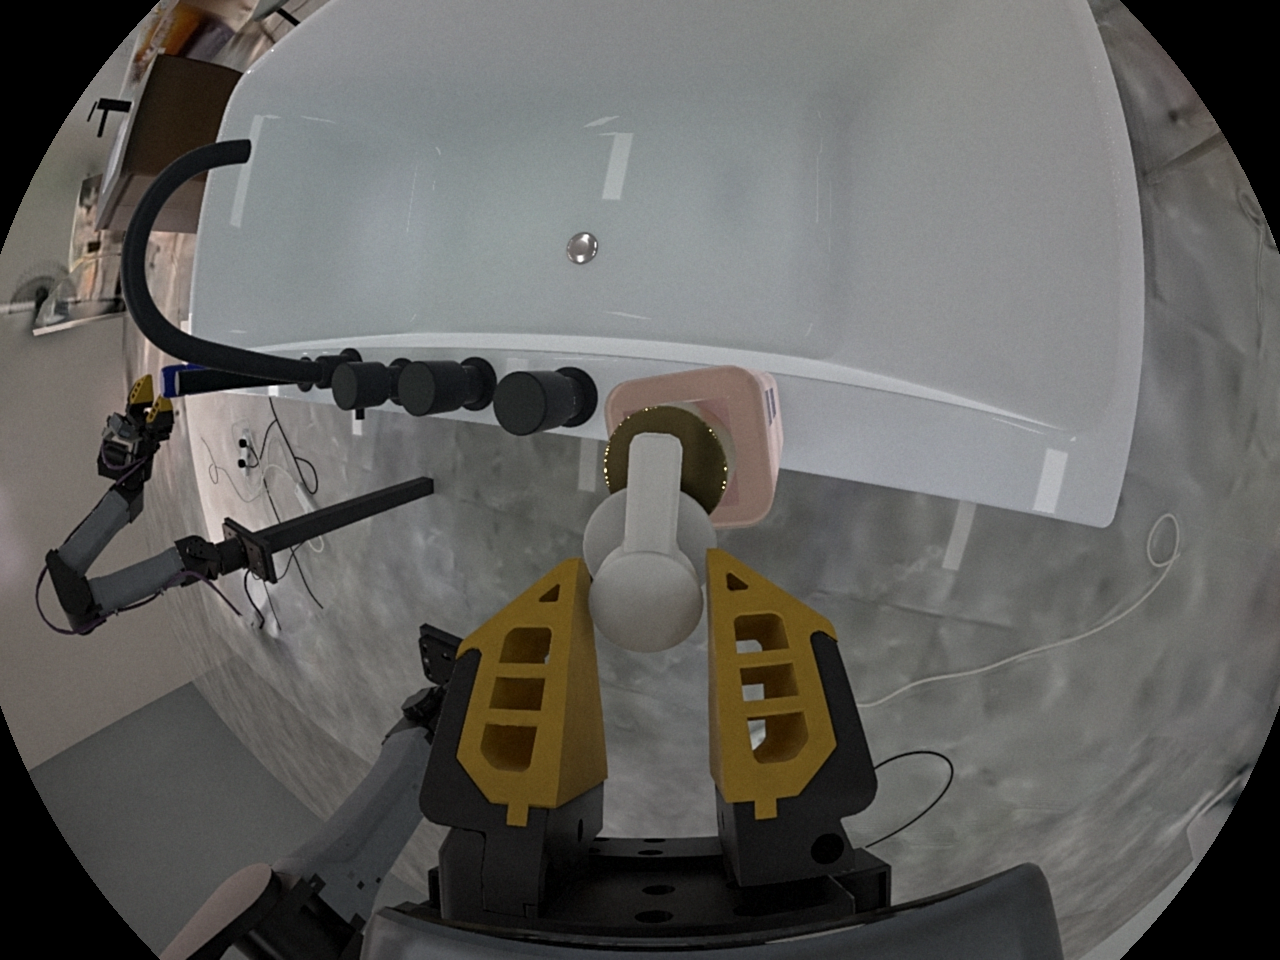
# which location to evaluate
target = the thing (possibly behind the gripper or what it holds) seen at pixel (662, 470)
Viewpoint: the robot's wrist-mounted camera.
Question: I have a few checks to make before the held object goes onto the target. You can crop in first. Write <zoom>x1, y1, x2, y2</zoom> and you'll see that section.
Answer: <zoom>430, 310, 790, 670</zoom>
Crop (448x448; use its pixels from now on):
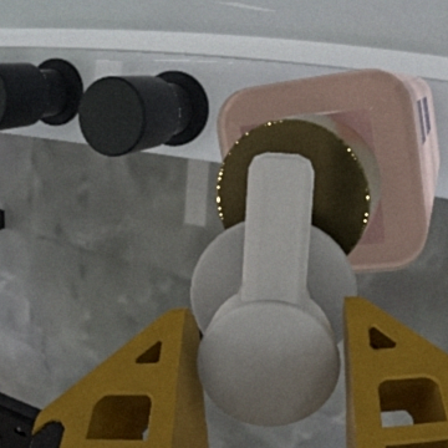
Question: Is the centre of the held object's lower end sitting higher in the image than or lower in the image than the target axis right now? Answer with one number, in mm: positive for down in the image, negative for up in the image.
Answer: 23.4
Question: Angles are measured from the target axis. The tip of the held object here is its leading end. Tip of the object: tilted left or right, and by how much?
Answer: Left by 15.9°
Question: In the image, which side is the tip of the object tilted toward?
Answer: Left
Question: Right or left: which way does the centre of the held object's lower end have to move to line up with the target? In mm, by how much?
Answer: 1.5 mm right
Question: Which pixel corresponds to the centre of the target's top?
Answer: x=289, y=199
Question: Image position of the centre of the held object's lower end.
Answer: x=273, y=296
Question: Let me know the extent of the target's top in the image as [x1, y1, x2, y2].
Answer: [214, 118, 370, 276]
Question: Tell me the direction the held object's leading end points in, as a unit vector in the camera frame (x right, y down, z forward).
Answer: [0.05, -0.23, 0.97]
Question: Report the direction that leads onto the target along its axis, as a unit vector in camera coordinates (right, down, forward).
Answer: [0.32, -0.22, 0.92]
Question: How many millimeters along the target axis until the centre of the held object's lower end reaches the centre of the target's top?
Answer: 8.0 mm
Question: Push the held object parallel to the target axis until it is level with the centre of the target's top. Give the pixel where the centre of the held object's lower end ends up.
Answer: x=282, y=286
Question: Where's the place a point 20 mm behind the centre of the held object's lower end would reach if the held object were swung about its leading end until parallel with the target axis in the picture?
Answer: x=246, y=327
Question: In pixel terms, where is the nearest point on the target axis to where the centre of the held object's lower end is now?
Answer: x=280, y=206
